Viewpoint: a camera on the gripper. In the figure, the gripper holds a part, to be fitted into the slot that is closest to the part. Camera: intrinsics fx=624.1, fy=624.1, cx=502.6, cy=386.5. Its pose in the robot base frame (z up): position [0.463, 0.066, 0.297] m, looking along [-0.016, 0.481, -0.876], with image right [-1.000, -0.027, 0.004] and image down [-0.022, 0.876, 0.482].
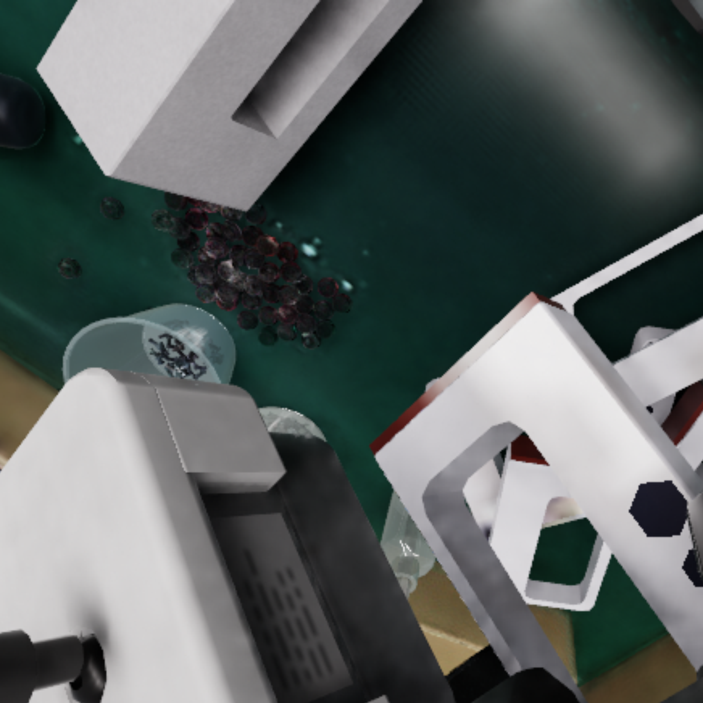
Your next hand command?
Swing the part's back end 9° to the far side, pivoting on its leading end. Shift the part 23 mm right and 8 mm to the far side. Then push it straight in.

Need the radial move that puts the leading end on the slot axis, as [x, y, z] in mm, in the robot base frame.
[-19.0, -8.0, -12.4]

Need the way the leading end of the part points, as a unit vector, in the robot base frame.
[0.55, -0.51, -0.66]
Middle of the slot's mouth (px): x=315, y=51
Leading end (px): x=463, y=375
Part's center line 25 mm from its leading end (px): x=511, y=447
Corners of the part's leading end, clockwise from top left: x=368, y=445, x=532, y=291, x=561, y=304, x=409, y=443
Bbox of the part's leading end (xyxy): [368, 291, 561, 445]
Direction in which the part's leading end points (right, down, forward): [-0.54, -0.78, 0.33]
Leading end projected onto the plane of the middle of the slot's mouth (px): x=247, y=79
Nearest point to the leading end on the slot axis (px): x=530, y=333
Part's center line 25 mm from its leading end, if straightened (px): x=516, y=447
